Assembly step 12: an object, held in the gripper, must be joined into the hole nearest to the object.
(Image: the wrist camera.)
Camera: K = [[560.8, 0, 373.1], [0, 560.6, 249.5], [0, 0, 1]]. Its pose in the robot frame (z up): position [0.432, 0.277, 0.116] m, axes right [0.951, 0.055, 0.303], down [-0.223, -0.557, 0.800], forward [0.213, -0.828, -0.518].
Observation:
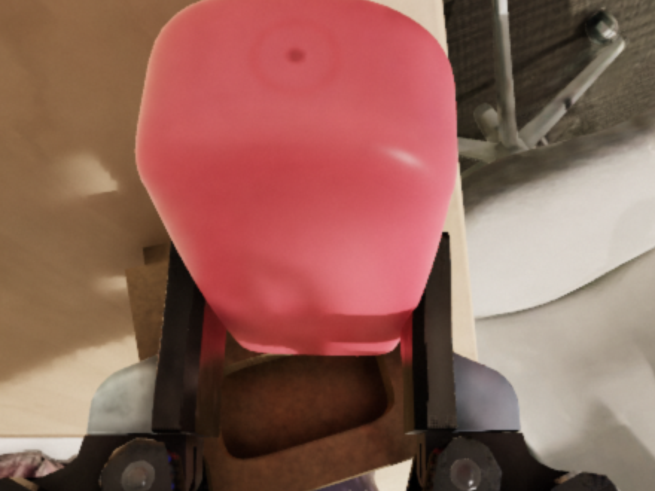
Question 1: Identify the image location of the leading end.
[319, 315]
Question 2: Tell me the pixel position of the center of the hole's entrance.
[303, 392]
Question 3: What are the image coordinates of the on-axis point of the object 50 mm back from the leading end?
[314, 254]
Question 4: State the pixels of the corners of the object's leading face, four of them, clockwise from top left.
[241, 274], [398, 280], [398, 357], [234, 352]
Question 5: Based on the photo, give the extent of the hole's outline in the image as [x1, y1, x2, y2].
[203, 325, 400, 468]
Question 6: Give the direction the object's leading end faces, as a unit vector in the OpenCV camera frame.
[-0.07, 0.33, 0.94]
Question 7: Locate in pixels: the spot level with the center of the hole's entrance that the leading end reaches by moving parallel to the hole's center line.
[318, 317]
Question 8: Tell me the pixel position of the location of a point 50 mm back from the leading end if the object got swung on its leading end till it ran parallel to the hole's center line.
[329, 249]
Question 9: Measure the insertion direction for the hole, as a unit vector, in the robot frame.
[0.00, -0.97, -0.25]
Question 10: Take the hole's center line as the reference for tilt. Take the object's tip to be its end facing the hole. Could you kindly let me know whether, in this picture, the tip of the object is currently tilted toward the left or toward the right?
The tip is tilted toward the right.
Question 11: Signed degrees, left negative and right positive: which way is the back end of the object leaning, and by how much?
-3.1°
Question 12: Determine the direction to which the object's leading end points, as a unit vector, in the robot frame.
[0.06, -0.97, -0.25]
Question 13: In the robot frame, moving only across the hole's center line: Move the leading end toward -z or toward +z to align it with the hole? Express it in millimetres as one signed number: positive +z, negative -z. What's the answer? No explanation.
17
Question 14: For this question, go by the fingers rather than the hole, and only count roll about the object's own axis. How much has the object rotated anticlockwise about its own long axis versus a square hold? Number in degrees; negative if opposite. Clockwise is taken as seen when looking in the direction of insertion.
-1.1
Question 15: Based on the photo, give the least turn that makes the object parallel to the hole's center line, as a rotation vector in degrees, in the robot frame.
[0, 1, -3]
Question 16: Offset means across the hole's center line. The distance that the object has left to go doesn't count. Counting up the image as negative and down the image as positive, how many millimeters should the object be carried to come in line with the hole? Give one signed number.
+19 mm
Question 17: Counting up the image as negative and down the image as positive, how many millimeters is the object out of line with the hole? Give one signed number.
-19 mm
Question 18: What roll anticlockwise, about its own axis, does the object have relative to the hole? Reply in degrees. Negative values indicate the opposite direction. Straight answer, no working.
-17.2
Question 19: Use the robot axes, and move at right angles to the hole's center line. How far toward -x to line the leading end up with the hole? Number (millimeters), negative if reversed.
9
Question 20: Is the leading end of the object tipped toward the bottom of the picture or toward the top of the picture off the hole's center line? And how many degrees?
up, 1.1°
